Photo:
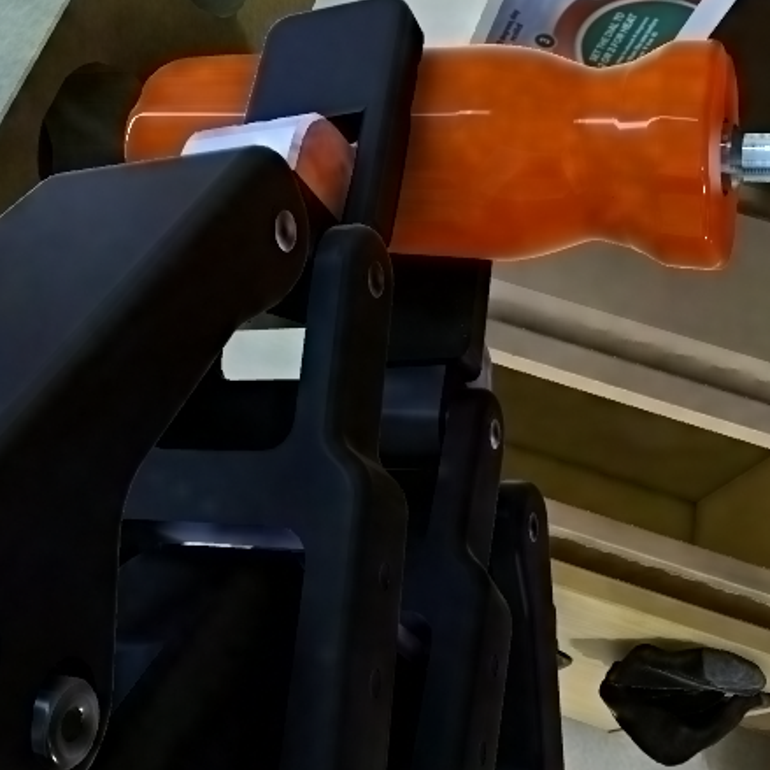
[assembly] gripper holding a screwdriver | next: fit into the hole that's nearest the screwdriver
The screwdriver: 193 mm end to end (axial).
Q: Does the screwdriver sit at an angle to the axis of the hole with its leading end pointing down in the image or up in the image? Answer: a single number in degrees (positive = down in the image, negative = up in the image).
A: -1

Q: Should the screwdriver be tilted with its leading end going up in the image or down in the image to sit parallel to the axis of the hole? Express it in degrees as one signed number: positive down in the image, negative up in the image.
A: +1

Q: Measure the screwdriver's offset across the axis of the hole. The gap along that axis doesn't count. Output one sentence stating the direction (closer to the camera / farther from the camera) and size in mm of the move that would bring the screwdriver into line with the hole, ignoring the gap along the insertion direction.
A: Move it 8.1 mm closer to the camera.

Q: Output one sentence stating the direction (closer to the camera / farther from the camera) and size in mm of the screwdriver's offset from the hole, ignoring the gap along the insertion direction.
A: The screwdriver is 8.1 mm farther from the camera.

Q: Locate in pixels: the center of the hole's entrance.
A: [105, 158]

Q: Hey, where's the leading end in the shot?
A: [167, 148]

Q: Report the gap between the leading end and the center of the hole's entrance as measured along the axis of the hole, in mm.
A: 6.2

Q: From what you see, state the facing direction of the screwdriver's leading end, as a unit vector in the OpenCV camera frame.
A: [-0.87, -0.01, 0.50]

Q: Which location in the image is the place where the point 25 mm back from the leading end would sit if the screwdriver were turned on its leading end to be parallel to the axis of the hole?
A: [299, 147]

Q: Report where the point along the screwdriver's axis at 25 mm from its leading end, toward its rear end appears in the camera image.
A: [299, 150]

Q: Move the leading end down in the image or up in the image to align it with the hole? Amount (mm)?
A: 1.7 mm down

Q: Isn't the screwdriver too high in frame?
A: Yes

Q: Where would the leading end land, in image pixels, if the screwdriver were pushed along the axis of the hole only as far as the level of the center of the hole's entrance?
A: [137, 148]

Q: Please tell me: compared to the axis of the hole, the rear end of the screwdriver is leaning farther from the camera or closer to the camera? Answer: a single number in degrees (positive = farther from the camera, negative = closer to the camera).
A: 0

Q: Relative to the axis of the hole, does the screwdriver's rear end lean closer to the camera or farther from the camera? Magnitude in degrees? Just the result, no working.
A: 0°
